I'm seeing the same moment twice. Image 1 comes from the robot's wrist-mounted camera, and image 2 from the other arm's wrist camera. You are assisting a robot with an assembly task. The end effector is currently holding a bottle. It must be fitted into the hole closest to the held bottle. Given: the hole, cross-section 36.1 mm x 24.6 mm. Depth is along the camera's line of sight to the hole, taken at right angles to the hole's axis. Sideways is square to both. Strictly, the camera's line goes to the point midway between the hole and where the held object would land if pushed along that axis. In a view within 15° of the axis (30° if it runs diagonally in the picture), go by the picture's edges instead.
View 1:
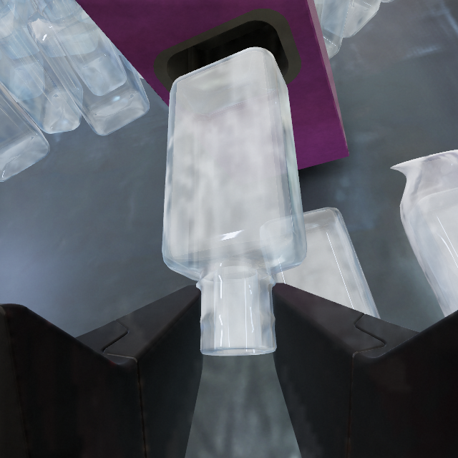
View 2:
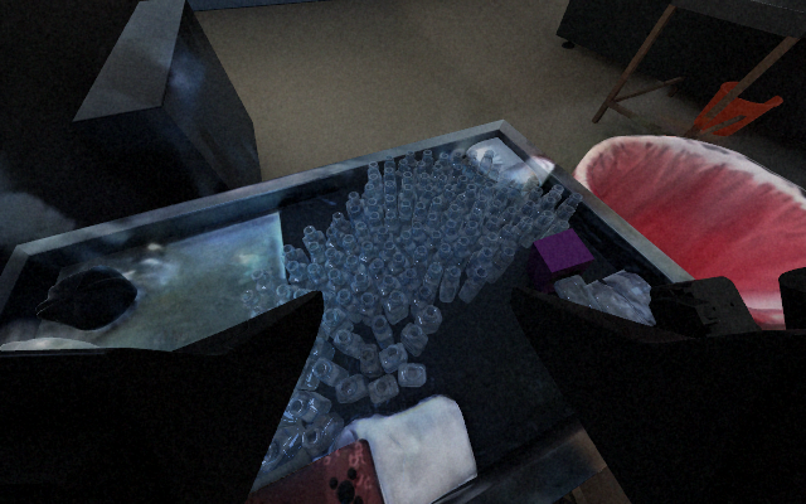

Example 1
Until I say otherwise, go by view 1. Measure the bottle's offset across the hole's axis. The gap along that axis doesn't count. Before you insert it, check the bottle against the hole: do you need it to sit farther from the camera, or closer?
Closer

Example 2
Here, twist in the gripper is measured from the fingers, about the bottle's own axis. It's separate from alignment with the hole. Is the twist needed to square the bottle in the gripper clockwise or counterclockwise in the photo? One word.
clockwise

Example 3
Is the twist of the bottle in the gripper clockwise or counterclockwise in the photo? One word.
counterclockwise
